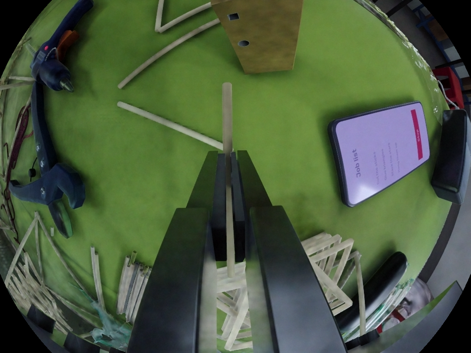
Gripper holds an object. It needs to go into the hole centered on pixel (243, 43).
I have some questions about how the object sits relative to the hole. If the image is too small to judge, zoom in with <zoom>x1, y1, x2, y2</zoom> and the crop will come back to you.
<zoom>120, 20, 310, 210</zoom>
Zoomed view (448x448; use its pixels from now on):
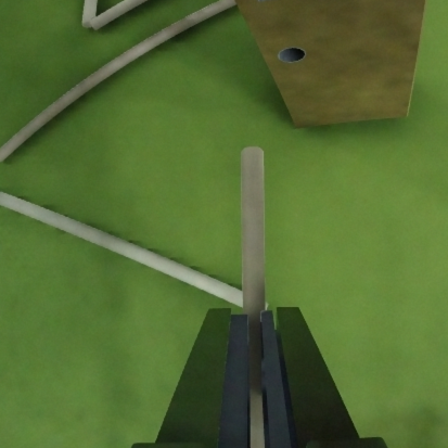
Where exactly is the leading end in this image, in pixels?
(252, 149)
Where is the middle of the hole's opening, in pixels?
(291, 55)
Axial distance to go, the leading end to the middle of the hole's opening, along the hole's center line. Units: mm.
25.5 mm
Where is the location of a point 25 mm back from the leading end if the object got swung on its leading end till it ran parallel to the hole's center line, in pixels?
(265, 277)
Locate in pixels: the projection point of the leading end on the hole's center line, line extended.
(305, 155)
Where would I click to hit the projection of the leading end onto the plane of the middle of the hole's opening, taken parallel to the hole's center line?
(241, 45)
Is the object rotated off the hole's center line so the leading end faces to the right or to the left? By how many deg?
5° right
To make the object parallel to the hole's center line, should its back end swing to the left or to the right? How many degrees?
5° right
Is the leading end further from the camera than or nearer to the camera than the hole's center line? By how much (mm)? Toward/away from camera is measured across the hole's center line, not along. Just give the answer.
6.0 mm nearer
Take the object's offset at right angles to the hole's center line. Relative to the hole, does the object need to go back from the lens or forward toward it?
Back from the lens, 6.0 mm.
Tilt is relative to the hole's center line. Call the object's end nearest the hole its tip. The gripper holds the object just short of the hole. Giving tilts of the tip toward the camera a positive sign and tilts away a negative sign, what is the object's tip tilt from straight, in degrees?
+3°
